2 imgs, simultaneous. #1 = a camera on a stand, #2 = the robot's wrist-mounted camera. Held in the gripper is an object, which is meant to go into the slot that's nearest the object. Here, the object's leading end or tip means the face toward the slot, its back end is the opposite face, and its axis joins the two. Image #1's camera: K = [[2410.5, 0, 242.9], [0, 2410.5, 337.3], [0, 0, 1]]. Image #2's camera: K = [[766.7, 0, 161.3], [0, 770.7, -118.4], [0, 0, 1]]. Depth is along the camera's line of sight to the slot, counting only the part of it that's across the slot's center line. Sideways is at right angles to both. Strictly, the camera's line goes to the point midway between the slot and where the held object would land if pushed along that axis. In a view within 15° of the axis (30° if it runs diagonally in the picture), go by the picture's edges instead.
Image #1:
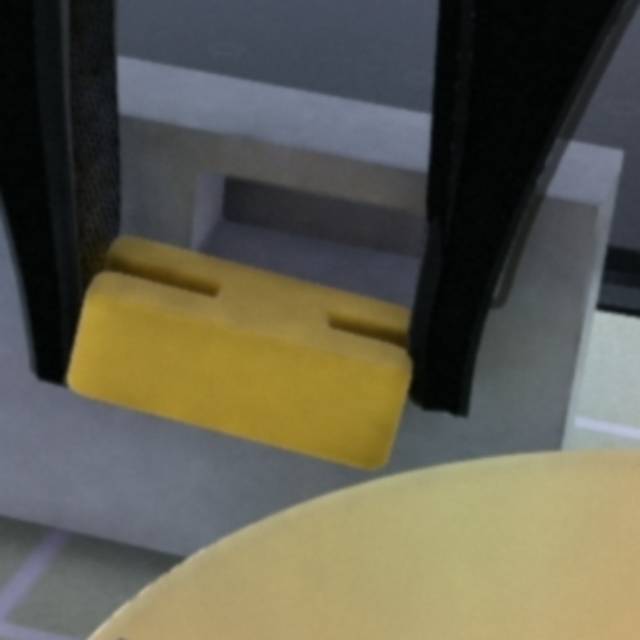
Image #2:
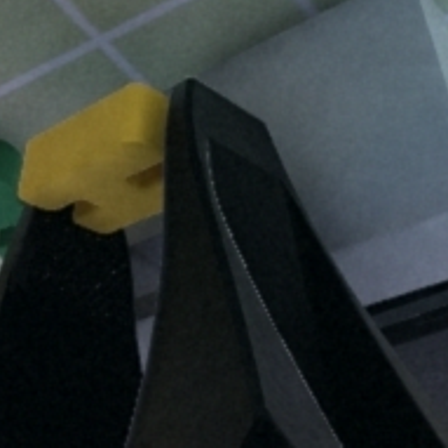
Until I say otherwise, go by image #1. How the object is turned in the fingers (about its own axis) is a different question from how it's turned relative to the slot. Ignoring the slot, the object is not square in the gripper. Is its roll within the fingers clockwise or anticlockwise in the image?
Clockwise
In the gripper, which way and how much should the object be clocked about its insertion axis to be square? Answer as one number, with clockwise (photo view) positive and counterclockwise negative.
-11.0°
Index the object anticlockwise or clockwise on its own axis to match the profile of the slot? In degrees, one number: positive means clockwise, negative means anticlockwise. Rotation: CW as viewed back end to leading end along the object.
-6.6
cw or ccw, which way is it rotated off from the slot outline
cw
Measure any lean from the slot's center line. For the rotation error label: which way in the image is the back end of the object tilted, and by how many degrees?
Right, 5.0°
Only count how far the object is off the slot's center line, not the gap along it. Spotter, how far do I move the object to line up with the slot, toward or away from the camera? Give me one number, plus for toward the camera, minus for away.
+5 mm
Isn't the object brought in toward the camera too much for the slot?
No
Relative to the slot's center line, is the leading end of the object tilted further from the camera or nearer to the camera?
further
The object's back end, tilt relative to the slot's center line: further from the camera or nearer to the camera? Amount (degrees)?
10.7° nearer
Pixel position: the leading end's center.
(257, 316)
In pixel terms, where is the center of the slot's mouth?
(341, 246)
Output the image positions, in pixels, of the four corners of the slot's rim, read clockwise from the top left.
(198, 168), (499, 227), (484, 323), (189, 263)
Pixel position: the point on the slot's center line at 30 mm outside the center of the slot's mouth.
(274, 358)
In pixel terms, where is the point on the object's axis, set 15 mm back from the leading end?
(244, 360)
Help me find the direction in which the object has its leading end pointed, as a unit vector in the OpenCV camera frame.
[0.10, -0.31, 0.94]
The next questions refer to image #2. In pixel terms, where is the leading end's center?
(164, 183)
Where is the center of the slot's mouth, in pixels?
(192, 247)
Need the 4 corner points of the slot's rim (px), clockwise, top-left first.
(128, 246), (264, 191), (268, 249), (122, 303)
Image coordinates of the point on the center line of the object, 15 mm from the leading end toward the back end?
(104, 155)
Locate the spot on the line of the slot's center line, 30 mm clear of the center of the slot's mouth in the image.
(93, 166)
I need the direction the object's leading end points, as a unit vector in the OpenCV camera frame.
[0.73, 0.51, 0.45]
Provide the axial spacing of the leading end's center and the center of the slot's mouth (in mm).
16
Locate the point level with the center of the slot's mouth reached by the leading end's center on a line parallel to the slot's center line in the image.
(214, 226)
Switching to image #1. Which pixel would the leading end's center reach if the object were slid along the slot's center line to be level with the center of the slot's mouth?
(293, 258)
